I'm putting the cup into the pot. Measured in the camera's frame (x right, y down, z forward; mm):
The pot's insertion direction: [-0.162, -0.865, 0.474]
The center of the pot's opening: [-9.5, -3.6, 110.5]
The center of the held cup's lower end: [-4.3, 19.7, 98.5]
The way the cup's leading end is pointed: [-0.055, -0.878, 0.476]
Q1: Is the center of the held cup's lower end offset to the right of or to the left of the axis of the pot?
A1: right
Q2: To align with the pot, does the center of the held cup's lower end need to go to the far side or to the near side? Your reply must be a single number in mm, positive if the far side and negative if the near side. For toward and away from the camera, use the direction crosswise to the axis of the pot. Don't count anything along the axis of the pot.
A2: -0.7
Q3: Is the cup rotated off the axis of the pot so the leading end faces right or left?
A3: right
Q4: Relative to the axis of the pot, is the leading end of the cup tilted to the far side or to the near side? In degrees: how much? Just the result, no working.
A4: 0 degrees
